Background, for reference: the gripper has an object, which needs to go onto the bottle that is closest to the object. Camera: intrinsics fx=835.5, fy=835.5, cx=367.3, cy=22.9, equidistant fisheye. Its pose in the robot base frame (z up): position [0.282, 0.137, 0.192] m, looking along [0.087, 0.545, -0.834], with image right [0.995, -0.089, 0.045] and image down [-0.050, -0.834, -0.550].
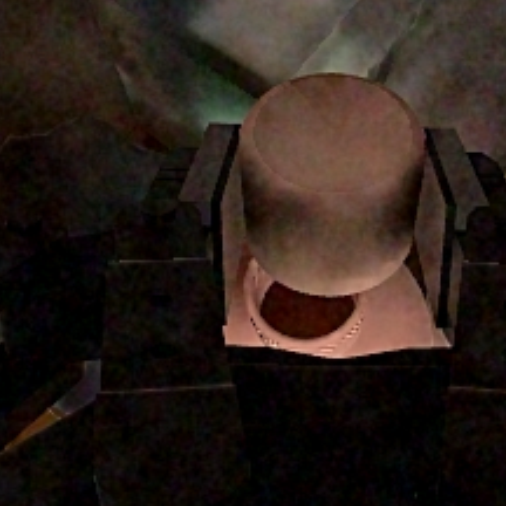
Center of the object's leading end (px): (329, 224)
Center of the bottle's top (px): (305, 287)
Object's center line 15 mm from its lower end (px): (331, 177)
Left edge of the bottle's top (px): (242, 288)
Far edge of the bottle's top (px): (303, 228)
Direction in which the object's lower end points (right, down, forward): [-0.06, 0.77, 0.64]
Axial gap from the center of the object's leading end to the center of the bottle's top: 0.0373 m
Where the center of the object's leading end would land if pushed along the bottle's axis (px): (328, 276)
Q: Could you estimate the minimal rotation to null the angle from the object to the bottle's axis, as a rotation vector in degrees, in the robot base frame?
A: [17, -2, 0]
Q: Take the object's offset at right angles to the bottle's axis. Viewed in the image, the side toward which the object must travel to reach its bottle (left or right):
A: Left
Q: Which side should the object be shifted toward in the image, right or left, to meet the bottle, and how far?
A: Left, 5.6 mm
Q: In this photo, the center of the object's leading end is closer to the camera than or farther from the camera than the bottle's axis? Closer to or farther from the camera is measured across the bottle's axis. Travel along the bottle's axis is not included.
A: Farther
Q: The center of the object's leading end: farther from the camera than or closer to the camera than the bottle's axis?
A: Farther
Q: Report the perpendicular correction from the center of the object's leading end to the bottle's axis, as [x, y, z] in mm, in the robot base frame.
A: [-5.7, -2.4, 0.0]
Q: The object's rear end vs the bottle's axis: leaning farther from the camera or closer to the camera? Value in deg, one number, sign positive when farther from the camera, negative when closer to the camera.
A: 16.8
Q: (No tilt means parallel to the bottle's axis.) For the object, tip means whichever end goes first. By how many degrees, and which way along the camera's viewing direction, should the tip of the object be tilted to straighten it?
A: 16.8° away from the camera
